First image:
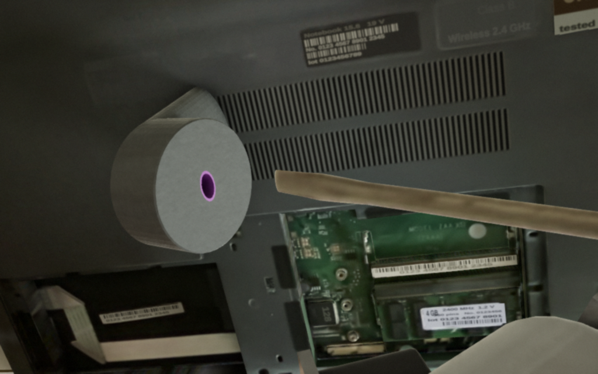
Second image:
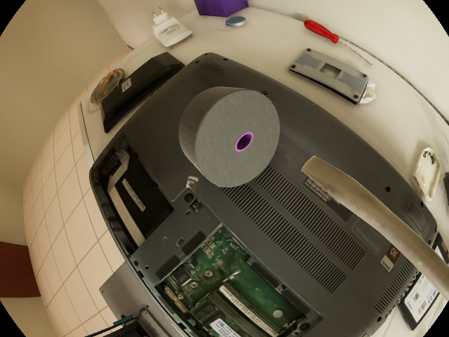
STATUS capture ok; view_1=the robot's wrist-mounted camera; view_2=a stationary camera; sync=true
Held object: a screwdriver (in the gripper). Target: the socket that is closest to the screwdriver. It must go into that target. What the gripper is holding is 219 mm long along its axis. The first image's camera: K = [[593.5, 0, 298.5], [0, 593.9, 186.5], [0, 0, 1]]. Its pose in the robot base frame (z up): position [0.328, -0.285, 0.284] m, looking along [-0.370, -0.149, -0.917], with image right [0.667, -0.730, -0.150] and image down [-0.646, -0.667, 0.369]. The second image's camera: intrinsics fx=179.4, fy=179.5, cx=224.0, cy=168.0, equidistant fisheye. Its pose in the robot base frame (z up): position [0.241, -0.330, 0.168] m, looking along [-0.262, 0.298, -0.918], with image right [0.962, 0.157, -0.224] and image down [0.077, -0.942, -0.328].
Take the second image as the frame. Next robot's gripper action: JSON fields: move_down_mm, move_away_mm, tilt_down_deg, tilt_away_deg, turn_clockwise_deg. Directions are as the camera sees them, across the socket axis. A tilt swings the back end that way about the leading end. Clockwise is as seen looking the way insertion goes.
{"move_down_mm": 4.1, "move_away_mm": -1.2, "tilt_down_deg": -5, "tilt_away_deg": -1, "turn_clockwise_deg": 0}
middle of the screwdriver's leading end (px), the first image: x=276, y=180
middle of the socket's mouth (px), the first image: x=207, y=186
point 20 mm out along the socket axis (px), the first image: x=250, y=189
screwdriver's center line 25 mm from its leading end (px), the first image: x=345, y=189
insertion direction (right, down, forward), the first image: [-0.80, -0.06, 0.59]
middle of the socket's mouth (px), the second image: x=244, y=141
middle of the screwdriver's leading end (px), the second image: x=307, y=162
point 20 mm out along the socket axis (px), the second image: x=274, y=158
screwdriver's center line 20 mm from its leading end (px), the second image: x=354, y=195
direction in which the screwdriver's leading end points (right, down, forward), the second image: [-0.47, -0.50, 0.73]
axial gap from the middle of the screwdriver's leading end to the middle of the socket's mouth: 33.1 mm
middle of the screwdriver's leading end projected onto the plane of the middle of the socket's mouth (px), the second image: x=249, y=134
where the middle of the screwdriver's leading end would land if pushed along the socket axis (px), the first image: x=203, y=175
